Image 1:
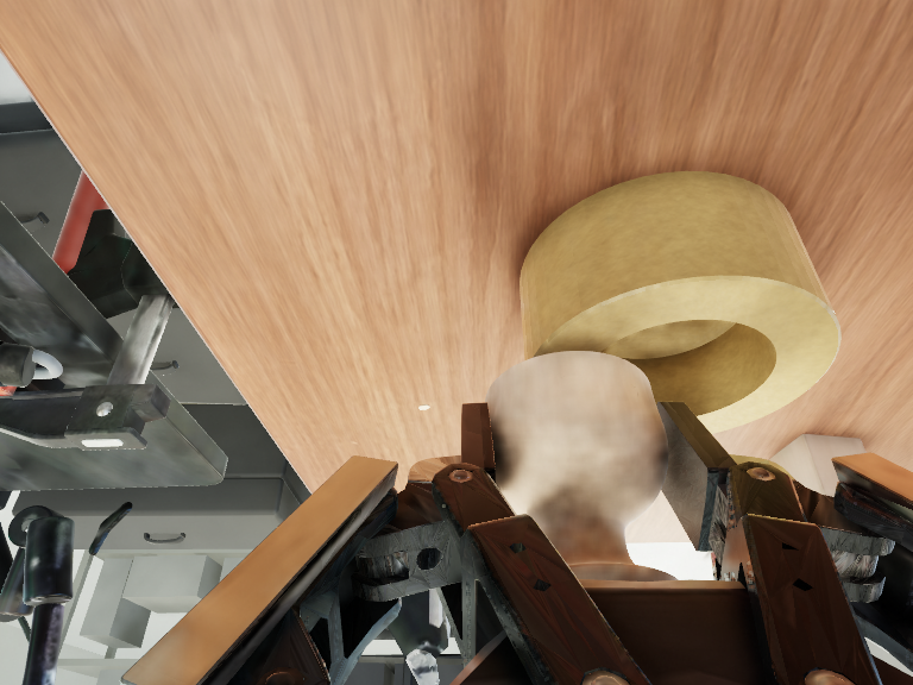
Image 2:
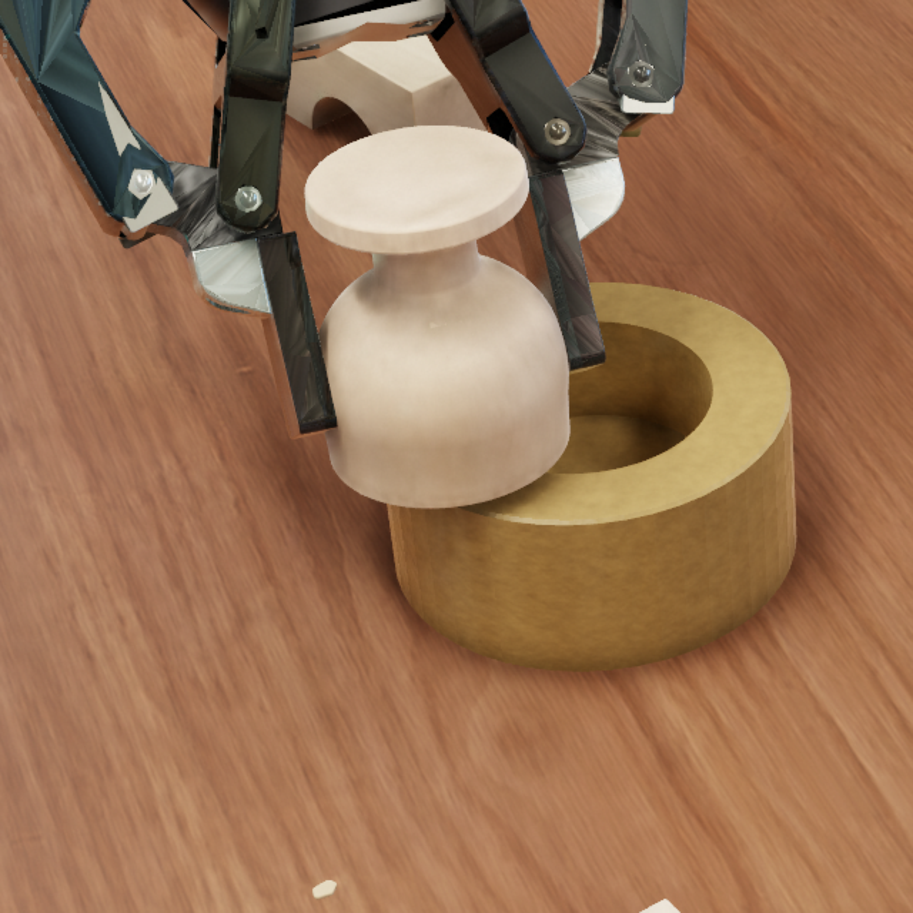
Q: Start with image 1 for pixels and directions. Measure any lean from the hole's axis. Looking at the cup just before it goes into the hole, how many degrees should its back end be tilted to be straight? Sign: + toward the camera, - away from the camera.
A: -3°
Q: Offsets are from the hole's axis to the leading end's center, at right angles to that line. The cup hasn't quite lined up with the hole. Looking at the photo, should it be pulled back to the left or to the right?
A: It should be pulled back to the right.
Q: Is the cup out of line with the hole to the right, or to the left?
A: left
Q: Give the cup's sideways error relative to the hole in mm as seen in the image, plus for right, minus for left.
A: -29.9 mm
